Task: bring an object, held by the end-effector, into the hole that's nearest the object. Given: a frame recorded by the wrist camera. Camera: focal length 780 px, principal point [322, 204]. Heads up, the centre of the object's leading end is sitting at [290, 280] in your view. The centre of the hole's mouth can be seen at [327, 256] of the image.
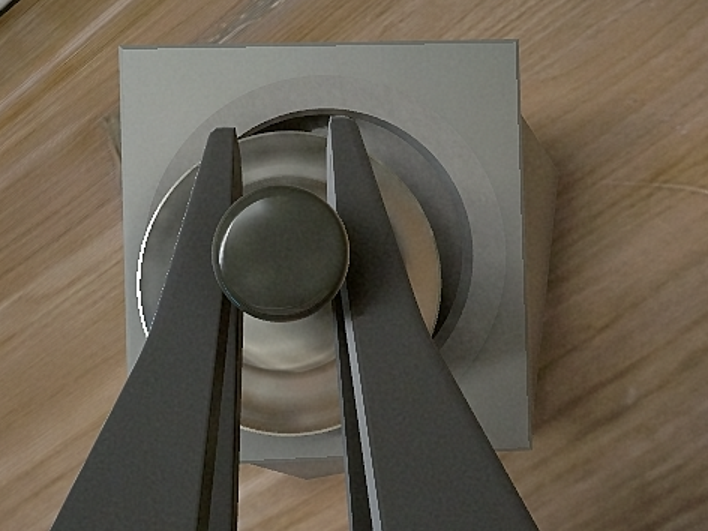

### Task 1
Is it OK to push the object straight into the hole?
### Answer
Not yet. Swing the object's tail end 6 deg down in the image, pivoting on its leading end. Move the object 9.9 mm right and 6.0 mm up in the image. Then slide it straight in.
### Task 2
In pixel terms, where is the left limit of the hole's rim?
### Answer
[177, 256]
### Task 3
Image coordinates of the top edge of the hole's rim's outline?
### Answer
[327, 108]
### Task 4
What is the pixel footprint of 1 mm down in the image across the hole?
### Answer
3.7
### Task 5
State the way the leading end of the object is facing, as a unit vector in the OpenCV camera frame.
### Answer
[-0.03, 0.12, 0.99]
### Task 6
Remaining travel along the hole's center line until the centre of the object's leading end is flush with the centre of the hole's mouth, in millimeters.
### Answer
Can't tell exactly from nearly end-on: about 0 to 17 mm. A look from the side would help.
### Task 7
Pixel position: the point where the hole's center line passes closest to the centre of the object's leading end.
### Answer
[328, 257]
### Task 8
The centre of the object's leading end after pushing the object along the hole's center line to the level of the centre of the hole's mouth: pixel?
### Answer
[289, 278]
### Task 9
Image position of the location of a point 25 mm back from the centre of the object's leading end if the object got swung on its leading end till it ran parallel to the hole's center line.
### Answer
[292, 289]
